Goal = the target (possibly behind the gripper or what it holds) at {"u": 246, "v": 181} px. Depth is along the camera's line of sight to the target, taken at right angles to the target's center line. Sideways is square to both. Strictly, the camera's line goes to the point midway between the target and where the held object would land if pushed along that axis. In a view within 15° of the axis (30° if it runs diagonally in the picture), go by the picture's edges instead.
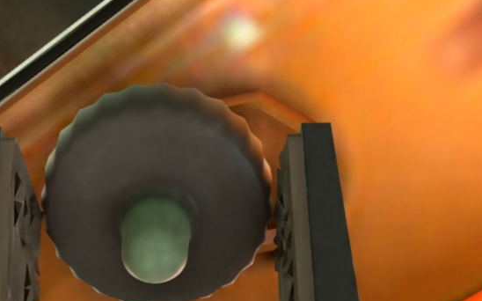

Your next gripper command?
Tilt the grasped cap's back end 10° left, pivoting on its leading end. Shift the grasped cap 13 mm right and 1 mm farther from the camera. Then guide it straight on.
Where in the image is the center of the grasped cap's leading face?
(159, 185)
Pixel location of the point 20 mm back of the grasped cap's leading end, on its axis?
(155, 247)
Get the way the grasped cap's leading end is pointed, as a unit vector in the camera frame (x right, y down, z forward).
[-0.06, -0.41, 0.91]
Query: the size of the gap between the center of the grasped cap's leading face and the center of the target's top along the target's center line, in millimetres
19 mm
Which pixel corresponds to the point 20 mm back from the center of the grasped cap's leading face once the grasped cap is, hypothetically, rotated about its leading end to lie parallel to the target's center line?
(132, 236)
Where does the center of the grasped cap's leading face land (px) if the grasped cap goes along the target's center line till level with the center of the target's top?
(179, 147)
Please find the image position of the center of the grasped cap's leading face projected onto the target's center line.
(234, 223)
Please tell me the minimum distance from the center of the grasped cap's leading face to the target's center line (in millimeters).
13 mm
